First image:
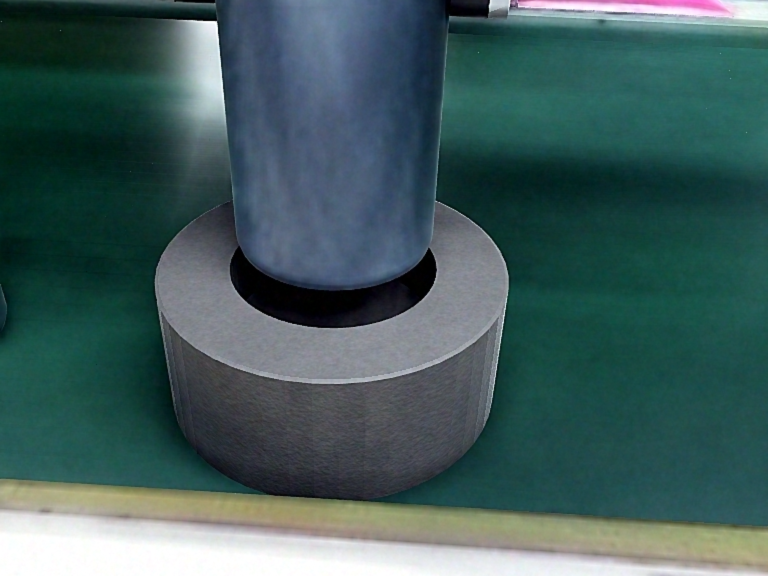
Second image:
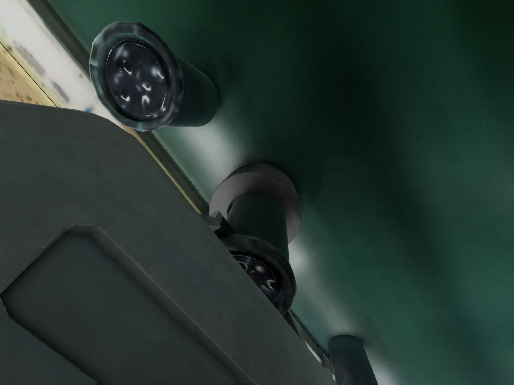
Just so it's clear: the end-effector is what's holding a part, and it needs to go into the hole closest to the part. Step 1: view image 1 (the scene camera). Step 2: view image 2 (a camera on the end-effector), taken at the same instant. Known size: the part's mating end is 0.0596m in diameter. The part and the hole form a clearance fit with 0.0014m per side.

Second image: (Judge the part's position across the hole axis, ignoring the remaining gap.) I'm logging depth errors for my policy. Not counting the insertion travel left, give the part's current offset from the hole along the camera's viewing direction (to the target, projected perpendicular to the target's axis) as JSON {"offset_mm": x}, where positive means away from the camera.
{"offset_mm": -6}
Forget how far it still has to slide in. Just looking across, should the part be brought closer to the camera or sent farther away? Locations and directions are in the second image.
farther away
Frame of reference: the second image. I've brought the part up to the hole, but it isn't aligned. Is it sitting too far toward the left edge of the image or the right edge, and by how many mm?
The right edge, 5 mm
